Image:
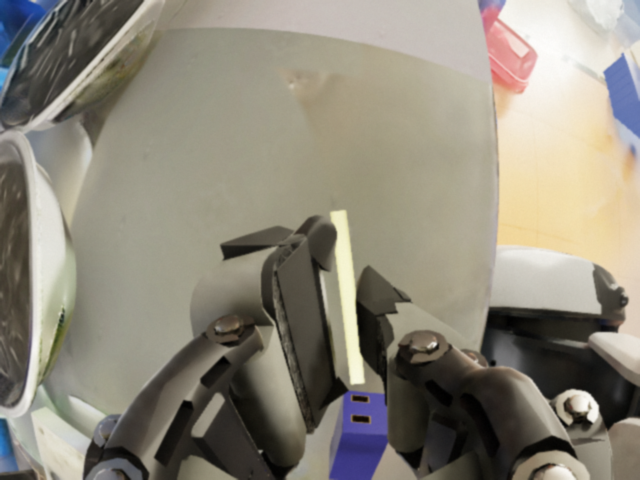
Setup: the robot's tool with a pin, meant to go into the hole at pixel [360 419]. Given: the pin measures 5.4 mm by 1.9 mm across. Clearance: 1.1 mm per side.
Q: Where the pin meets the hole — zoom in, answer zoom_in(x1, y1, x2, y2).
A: zoom_in(270, 300, 430, 460)
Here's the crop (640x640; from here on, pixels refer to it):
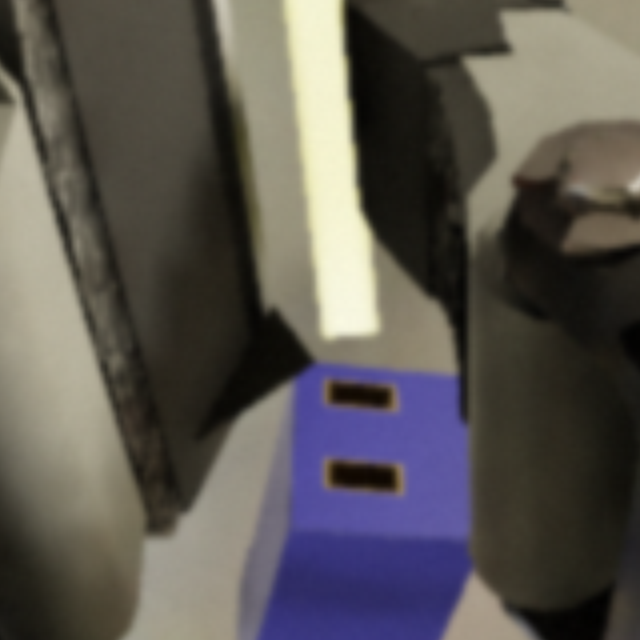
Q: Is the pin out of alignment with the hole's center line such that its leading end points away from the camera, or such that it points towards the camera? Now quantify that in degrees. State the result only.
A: 3° towards
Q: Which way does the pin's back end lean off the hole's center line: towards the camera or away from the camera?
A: away
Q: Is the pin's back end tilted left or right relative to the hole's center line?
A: left
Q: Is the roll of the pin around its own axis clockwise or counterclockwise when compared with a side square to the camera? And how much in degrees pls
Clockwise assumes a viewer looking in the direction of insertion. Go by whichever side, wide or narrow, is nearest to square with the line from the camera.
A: Hard to tell from this view: probably between 8° clockwise and 20° counterclockwise. I'd look again from closer, or from another side.
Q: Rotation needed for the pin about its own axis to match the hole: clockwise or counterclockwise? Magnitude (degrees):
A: Unclear from this view: somewhere between 19° clockwise and 10° counterclockwise. A closer look or another angle would help.
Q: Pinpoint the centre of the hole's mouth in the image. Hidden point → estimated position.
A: [363, 476]
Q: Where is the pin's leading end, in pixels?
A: [350, 330]
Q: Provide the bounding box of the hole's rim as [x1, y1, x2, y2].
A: [329, 460, 398, 492]
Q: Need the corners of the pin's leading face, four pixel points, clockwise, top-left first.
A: [322, 327], [377, 321], [378, 332], [323, 338]
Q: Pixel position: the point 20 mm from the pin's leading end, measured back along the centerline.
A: [332, 152]
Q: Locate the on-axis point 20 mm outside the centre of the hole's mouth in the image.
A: [402, 344]
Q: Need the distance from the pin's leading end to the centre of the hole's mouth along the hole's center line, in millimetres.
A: 21.5
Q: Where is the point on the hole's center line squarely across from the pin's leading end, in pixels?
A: [405, 333]
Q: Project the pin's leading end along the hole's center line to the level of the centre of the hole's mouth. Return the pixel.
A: [313, 473]
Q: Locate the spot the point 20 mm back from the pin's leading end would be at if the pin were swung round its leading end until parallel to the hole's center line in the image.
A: [389, 163]
